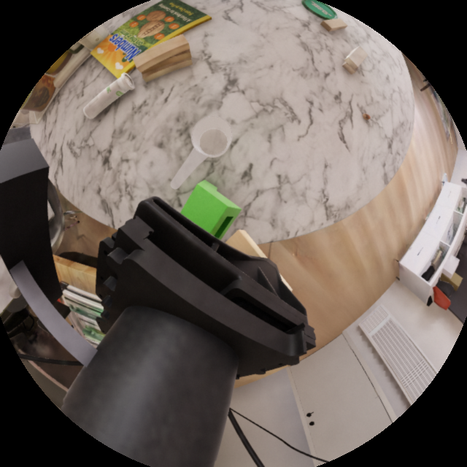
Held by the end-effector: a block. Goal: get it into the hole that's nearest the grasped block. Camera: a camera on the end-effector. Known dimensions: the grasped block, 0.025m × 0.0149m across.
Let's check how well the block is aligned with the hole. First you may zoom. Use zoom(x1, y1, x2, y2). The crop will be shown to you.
zoom(170, 190, 270, 290)
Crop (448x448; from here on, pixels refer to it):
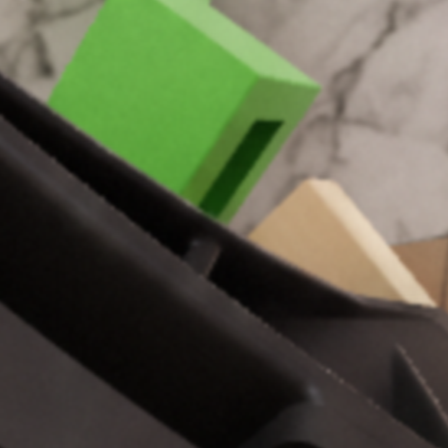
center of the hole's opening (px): (235, 172)
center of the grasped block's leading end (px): (282, 217)
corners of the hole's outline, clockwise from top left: (256, 119), (284, 120), (217, 218), (183, 227)
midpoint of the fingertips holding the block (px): (406, 364)
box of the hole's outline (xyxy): [183, 119, 284, 227]
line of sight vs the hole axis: 74°
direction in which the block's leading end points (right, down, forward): [-0.58, -0.74, 0.33]
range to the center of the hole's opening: 17.5 cm
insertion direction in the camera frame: [-0.77, -0.61, 0.21]
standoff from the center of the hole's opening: 15.9 mm
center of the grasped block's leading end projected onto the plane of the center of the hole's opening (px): (228, 173)
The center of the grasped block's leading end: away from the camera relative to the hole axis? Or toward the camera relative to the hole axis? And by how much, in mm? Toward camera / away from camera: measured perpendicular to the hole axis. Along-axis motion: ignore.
Hard to tell from this view: somewhere between 6.0 mm toward and 6.0 mm away. A closer look or another angle would help.
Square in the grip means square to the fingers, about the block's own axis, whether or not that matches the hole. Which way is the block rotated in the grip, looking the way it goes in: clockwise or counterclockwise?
clockwise
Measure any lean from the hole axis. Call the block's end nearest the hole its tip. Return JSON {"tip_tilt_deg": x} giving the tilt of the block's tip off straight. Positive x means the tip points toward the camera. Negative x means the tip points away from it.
{"tip_tilt_deg": -8}
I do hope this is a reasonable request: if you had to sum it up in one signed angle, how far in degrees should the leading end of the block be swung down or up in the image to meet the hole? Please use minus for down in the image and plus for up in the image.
-13°
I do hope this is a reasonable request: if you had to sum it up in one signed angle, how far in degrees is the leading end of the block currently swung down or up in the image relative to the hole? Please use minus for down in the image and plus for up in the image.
+13°
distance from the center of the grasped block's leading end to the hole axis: 4.1 mm
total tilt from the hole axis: 15°
